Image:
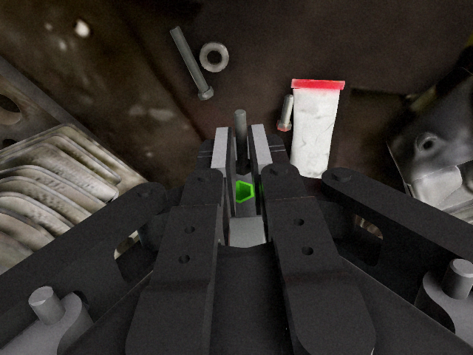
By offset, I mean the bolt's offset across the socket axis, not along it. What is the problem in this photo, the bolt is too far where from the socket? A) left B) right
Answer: B

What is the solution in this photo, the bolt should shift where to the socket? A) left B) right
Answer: A

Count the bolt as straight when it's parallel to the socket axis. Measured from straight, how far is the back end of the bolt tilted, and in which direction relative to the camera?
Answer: 6°, away from the camera

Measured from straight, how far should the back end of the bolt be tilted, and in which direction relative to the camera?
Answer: 6°, toward the camera

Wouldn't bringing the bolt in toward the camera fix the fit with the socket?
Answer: No

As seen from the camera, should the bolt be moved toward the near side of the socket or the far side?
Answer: far

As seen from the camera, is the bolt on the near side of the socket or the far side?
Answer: near
